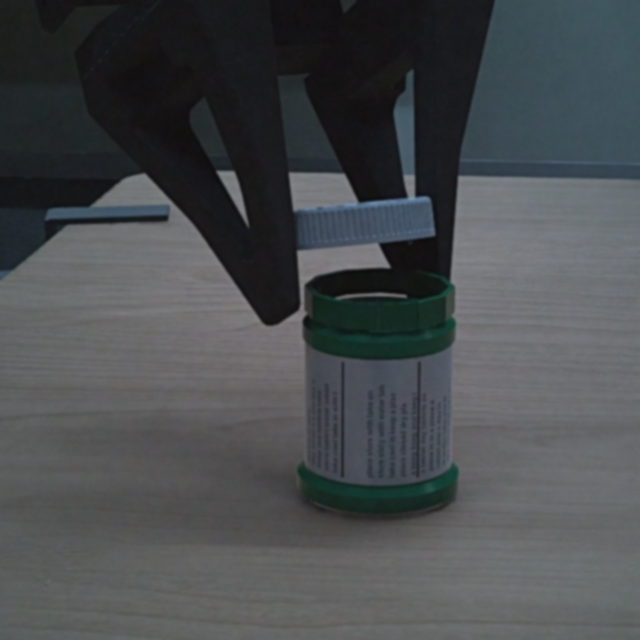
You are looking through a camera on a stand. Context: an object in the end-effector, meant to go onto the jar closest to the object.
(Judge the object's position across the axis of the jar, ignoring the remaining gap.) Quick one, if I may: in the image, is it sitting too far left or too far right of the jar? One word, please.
left
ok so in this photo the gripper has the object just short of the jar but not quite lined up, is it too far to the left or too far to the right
too far to the left
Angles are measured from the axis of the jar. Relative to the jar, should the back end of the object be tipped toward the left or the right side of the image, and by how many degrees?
Toward the right side, 6 degrees
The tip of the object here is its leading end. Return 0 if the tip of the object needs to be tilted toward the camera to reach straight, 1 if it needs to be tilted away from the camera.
1
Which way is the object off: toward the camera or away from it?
Away from the camera, 11 mm.
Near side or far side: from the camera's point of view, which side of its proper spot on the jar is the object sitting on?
Far side
